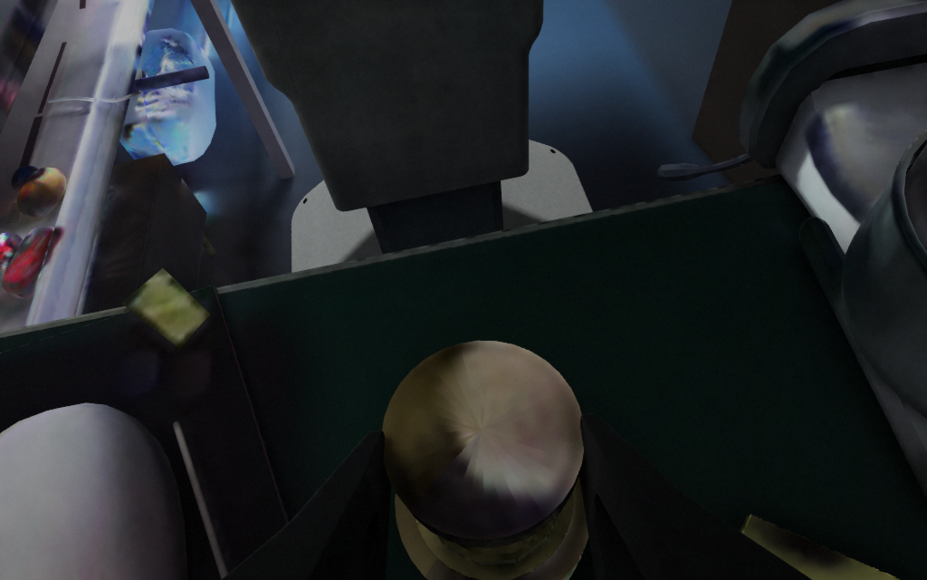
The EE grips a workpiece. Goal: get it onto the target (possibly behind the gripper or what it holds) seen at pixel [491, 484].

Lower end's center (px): (484, 444)
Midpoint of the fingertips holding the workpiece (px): (482, 446)
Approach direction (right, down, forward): [0.10, 0.55, 0.83]
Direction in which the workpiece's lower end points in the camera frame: [0.10, 0.55, 0.83]
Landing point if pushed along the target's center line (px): (490, 475)

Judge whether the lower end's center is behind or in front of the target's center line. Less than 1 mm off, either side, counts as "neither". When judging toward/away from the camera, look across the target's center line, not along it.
Behind

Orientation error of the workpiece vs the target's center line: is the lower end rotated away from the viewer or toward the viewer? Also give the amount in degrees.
0°
